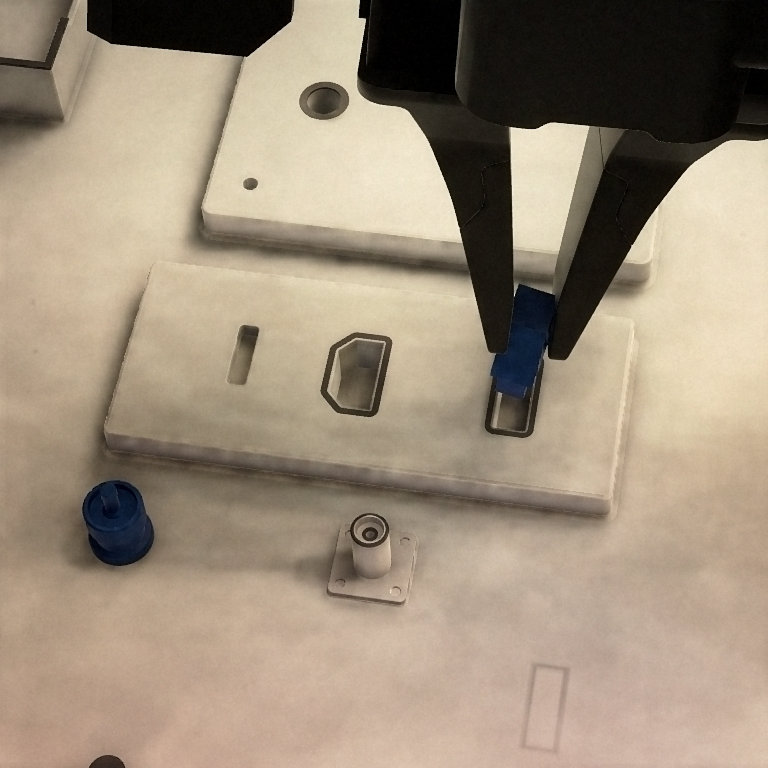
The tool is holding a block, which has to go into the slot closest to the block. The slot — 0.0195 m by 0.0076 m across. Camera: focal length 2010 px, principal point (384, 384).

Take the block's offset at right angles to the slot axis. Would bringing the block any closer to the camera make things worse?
No

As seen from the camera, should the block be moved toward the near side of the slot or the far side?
near

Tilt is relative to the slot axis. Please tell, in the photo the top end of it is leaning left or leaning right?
right

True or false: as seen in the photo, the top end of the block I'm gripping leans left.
False

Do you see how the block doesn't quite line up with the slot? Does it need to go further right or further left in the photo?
It needs to go further left.

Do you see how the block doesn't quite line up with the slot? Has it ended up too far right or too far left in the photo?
It's ended up too far right.

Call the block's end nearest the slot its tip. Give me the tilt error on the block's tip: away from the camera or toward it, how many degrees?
Away from the camera, 7°

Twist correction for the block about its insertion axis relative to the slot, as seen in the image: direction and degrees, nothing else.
counterclockwise 9°

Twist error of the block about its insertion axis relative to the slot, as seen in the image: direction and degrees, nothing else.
clockwise 9°
